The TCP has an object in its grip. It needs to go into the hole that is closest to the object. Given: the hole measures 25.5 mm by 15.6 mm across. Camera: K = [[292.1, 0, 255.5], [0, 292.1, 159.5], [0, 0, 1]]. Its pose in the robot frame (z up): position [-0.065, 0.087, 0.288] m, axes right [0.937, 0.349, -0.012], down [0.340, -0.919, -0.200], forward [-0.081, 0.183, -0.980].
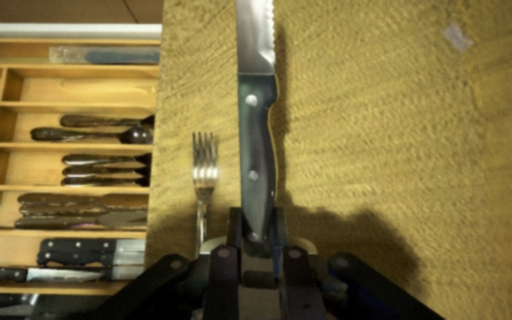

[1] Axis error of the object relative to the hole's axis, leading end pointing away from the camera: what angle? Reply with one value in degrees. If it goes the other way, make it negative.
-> 0.6

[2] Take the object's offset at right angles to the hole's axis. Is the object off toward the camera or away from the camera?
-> toward the camera

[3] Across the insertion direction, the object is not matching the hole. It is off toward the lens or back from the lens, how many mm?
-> Toward the lens, 6.9 mm.

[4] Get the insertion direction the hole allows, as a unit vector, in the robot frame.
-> [0.31, -0.77, -0.56]

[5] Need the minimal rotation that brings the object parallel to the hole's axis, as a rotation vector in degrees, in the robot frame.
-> [0, -1, 1]

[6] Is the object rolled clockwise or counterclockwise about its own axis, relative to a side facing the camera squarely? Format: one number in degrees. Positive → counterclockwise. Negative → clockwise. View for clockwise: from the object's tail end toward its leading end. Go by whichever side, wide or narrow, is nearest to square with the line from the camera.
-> -9.3

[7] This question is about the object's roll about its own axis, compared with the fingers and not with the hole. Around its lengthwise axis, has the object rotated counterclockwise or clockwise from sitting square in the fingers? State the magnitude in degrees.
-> Clockwise, 11.3°

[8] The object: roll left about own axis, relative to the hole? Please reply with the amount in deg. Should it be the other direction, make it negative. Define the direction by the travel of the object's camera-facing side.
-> 2.1
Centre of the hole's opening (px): (260, 279)
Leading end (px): (261, 254)
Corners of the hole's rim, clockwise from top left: (243, 269), (280, 272), (279, 290), (239, 287)
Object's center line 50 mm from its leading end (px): (260, 180)
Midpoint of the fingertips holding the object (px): (256, 221)
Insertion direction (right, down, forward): [0.03, 0.92, 0.38]
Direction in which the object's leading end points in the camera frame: [0.01, 0.92, 0.39]
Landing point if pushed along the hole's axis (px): (262, 287)
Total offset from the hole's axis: 6.9 mm
